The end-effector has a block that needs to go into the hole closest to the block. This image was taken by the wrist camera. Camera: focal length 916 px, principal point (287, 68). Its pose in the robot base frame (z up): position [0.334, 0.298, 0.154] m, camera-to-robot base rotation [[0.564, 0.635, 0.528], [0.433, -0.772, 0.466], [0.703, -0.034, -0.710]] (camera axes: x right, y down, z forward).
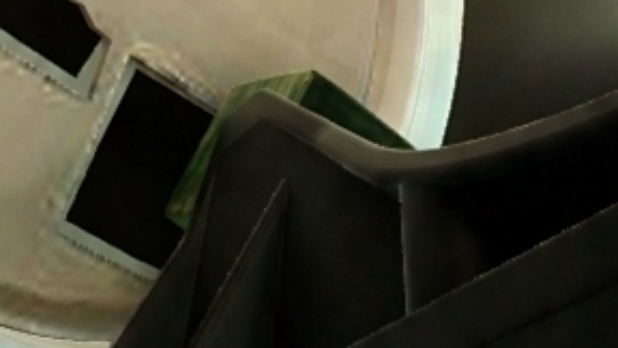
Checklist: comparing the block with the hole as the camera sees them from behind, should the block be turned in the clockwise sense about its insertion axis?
No

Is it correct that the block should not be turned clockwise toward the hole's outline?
Yes

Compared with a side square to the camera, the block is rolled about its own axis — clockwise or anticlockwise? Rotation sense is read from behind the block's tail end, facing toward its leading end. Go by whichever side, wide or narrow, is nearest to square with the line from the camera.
Clockwise

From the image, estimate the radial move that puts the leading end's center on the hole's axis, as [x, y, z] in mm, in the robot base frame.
[-14.9, -9.4, 0.0]

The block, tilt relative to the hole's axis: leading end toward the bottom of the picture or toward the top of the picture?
Down

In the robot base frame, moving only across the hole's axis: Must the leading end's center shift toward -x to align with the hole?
Yes

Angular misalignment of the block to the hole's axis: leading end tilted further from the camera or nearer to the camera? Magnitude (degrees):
Further, 13.2°

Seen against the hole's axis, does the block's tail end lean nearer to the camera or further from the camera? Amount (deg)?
Nearer, 13.2°

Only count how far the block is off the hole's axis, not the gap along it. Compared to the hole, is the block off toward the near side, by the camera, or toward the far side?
Toward the far side, 18 mm.

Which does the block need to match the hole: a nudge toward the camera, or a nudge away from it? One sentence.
It needs a nudge toward the camera.

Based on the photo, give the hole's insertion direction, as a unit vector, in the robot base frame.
[0.00, 0.00, -1.00]

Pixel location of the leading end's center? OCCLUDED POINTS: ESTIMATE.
(254, 187)

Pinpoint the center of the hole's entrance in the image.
(169, 182)

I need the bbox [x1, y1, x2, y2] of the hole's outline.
[53, 53, 264, 304]

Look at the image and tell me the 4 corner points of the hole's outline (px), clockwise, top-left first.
(131, 53), (264, 140), (205, 304), (53, 234)

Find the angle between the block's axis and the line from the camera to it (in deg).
29.8°

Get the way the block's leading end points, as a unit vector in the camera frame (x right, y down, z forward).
[-0.53, 0.12, 0.84]

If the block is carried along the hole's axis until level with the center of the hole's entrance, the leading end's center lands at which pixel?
(240, 186)
